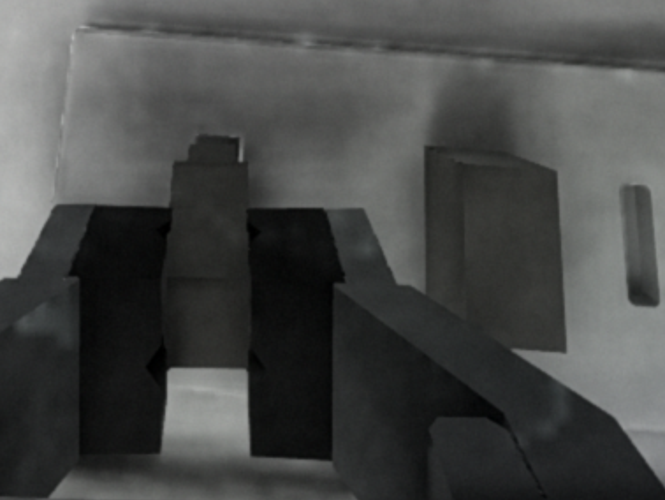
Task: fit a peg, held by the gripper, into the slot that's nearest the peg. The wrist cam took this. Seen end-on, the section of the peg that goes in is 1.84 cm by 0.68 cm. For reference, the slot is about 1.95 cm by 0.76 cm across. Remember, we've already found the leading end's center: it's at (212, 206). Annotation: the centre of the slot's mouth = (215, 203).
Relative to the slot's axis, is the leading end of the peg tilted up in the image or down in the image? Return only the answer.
Up
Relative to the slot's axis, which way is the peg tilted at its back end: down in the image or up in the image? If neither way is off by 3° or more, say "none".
Down
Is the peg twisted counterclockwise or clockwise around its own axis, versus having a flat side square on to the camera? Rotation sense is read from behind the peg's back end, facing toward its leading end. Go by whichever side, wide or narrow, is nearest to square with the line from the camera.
Counterclockwise
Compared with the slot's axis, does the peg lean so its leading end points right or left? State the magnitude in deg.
Right, 2°
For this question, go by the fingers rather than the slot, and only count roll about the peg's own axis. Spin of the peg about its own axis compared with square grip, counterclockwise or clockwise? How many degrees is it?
0°
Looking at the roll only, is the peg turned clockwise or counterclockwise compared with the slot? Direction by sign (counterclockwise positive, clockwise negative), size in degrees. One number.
4
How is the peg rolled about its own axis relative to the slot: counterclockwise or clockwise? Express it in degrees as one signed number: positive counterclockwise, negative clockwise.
4
